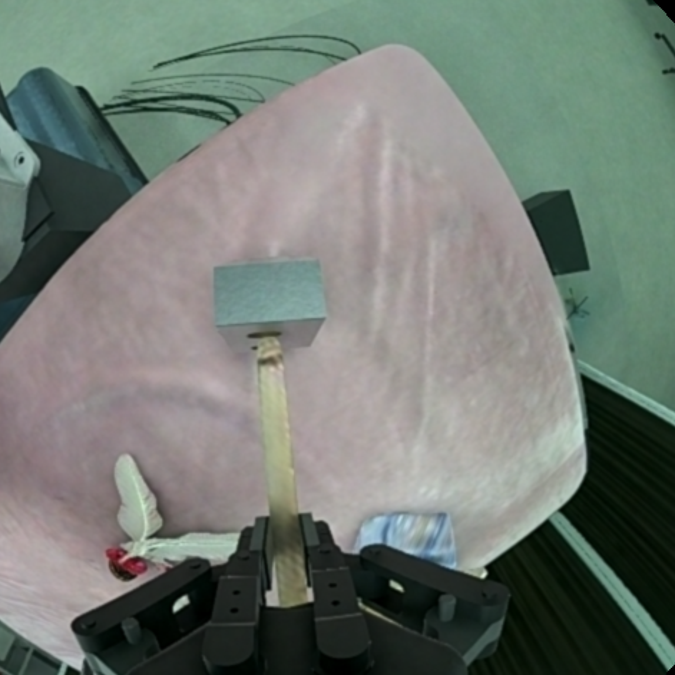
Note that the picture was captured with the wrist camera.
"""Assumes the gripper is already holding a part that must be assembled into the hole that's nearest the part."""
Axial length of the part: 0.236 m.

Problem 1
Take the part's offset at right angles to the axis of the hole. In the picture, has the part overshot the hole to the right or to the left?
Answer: It has overshot to the right.

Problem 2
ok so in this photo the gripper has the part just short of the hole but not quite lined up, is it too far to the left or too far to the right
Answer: too far to the right

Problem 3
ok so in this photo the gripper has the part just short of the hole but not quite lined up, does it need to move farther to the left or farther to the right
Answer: farther to the left

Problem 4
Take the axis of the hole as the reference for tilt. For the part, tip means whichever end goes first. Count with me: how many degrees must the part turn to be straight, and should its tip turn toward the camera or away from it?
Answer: 11.3 degrees, toward the camera.

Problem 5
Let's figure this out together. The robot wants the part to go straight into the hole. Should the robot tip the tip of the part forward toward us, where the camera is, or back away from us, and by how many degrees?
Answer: Forward toward us, 11.3 degrees.
